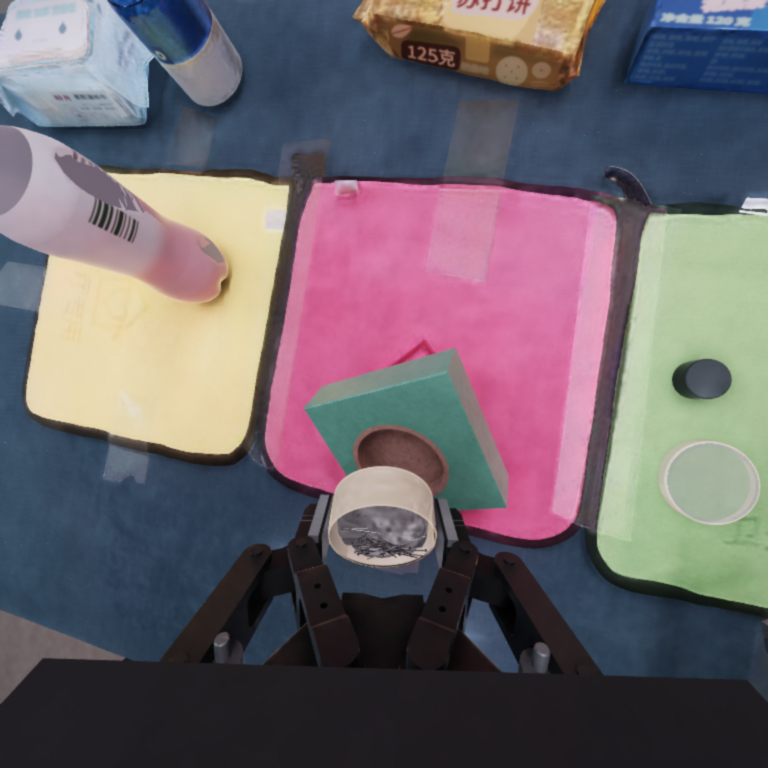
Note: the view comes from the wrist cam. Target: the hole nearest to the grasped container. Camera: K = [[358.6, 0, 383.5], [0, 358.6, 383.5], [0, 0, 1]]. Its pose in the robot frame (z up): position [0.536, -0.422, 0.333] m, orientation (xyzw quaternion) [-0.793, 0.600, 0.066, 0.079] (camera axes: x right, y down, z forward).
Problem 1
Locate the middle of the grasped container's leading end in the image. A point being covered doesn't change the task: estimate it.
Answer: (383, 499)
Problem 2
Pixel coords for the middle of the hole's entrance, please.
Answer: (399, 464)
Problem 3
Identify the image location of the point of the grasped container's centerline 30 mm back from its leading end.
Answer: (382, 548)
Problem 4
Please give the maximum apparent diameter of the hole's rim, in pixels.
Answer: 90 px
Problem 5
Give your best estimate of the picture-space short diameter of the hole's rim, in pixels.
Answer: 62 px
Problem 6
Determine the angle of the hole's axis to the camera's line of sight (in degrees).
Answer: 48°
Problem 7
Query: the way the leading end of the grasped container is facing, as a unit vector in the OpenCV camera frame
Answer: [0.02, -0.57, 0.82]
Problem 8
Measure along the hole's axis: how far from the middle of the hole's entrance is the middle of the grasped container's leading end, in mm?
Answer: 34 mm
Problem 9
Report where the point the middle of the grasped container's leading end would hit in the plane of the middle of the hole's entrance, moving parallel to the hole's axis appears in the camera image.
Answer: (399, 460)
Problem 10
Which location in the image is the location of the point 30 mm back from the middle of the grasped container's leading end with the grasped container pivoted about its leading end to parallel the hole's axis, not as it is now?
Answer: (364, 544)
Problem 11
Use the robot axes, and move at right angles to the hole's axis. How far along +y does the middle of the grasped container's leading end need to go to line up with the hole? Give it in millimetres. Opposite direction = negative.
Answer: 0
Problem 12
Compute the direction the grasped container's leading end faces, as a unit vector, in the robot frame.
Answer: [0.54, 0.31, -0.78]
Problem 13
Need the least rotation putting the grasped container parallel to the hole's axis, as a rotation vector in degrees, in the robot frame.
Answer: [-15, 0, -10]
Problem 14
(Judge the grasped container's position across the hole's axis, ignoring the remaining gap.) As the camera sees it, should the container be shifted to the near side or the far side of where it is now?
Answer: the far side
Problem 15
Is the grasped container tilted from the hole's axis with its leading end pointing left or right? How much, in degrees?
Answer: left, 18°
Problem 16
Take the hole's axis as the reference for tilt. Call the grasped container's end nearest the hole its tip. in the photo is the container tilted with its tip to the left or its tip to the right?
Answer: left
